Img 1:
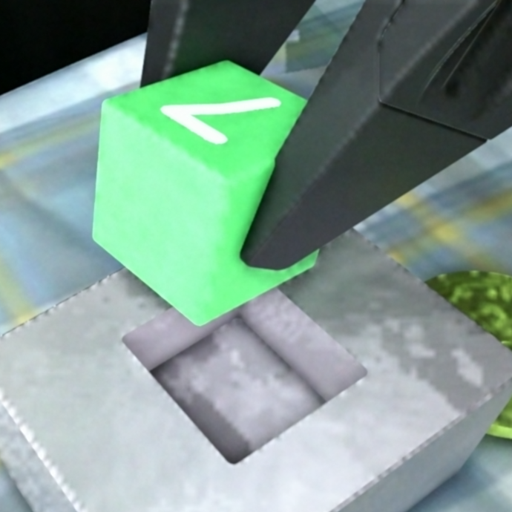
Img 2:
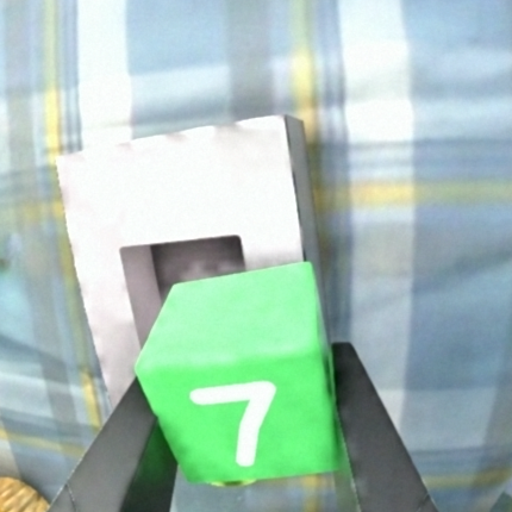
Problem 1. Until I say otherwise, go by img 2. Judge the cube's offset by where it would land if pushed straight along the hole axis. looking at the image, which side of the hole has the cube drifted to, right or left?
right
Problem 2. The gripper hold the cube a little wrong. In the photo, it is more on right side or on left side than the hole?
Right side
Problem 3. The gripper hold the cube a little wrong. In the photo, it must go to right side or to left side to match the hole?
Left side
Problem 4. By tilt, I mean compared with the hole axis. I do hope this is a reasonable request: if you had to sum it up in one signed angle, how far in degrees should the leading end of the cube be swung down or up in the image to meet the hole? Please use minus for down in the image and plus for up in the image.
-9°
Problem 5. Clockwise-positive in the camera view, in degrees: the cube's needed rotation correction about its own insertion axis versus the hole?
3°
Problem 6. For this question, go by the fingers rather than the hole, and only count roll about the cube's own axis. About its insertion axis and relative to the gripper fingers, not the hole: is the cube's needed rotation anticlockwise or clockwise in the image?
clockwise
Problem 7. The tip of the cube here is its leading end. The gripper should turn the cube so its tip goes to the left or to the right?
So the tip goes to the right.
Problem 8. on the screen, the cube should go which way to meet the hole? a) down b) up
b
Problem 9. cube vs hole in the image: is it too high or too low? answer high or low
low
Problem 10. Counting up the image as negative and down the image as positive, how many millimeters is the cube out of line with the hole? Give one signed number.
+2 mm
